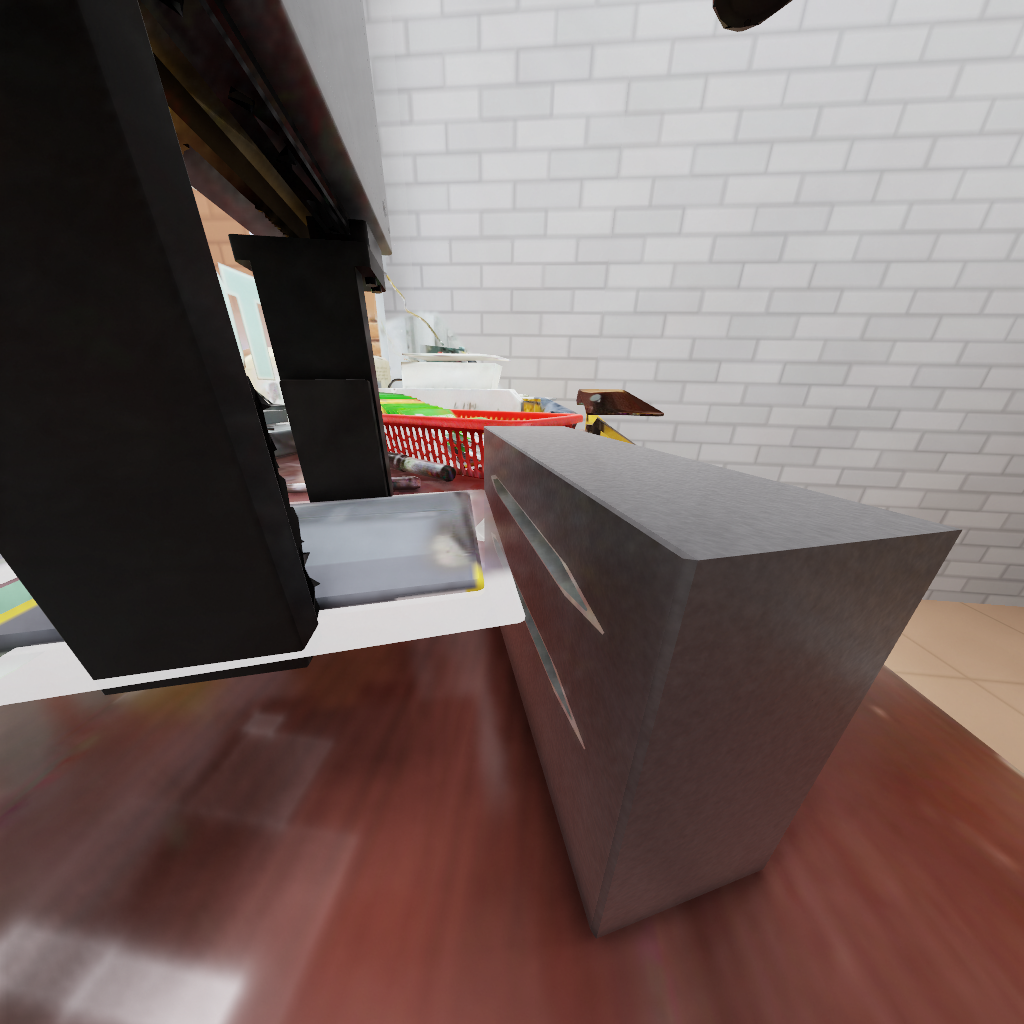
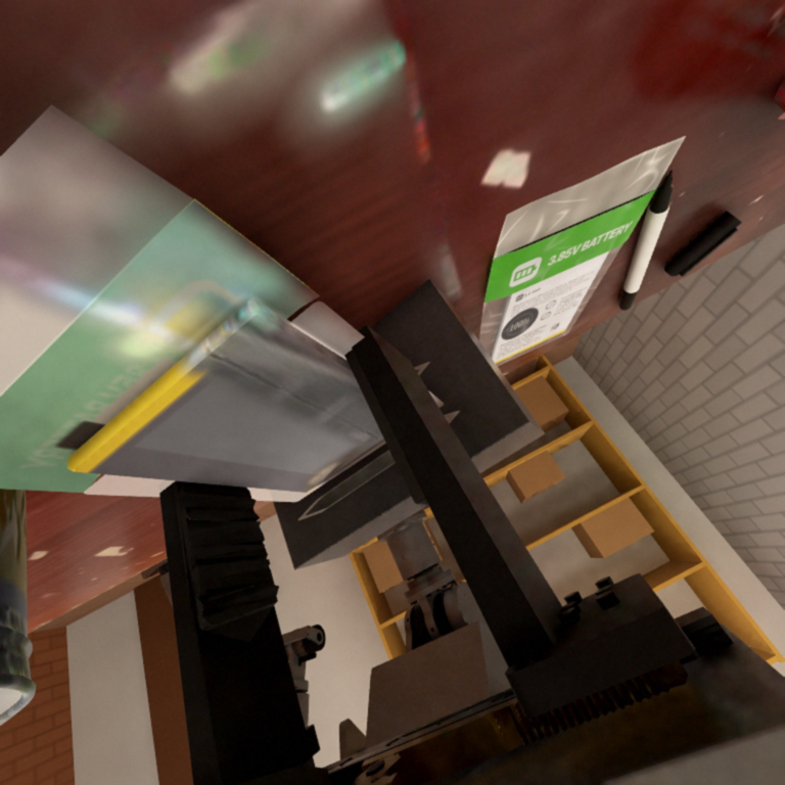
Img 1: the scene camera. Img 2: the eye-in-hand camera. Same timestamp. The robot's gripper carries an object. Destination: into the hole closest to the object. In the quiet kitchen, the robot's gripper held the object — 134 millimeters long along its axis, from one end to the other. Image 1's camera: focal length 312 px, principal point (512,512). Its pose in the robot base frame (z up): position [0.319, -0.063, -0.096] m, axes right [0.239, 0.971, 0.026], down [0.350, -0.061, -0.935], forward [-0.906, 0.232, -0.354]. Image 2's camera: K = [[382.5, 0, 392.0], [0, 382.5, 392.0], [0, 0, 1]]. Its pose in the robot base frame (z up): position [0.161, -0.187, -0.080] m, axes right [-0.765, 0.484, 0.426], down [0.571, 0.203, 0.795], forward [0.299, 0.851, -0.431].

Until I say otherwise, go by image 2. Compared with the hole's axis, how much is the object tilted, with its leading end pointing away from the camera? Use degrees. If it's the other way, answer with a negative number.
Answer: 0
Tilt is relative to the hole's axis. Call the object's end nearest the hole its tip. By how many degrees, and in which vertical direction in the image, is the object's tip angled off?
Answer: 5° down
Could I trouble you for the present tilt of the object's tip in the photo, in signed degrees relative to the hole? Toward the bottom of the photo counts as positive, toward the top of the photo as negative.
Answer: +5°
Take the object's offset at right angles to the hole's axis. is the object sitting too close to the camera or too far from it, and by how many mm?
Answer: too close to the camera, 0.6 mm
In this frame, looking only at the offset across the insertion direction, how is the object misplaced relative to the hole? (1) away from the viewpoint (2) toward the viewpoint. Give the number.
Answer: 2
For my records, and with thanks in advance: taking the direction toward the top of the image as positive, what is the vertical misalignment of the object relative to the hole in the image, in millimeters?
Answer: +5.9 mm
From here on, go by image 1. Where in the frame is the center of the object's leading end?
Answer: (498,527)
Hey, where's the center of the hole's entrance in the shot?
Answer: (520,517)
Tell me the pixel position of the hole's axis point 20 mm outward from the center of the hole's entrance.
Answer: (449,522)
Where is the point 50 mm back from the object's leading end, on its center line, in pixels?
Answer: (318,548)
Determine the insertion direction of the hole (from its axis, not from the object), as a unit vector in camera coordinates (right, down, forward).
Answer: [0.97, -0.06, 0.23]
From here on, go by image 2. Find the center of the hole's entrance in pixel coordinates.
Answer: (372,469)
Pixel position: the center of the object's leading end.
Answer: (368,455)
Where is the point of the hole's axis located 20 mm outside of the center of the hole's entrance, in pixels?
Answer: (345,468)
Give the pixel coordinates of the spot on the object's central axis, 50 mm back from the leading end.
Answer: (287,433)
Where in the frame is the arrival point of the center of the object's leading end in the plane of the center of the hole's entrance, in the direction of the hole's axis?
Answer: (374,456)
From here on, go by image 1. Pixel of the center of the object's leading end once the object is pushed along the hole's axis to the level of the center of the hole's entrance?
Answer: (516,526)
